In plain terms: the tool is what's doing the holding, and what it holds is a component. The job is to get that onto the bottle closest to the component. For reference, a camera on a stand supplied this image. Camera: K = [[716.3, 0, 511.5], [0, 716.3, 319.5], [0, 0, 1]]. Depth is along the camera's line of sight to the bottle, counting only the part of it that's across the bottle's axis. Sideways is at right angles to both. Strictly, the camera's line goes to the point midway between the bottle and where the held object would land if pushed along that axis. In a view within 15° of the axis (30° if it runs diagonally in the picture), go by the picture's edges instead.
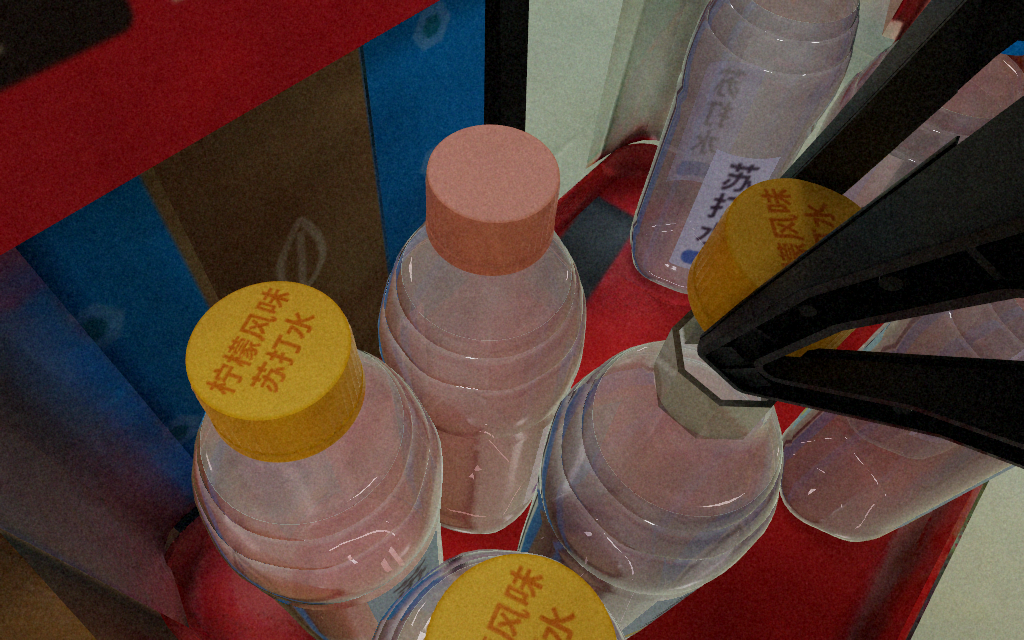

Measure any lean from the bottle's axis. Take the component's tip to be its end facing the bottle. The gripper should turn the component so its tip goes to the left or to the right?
So the tip goes to the right.
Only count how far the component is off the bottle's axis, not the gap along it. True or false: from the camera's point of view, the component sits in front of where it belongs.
False
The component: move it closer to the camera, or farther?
Closer
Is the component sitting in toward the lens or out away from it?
out
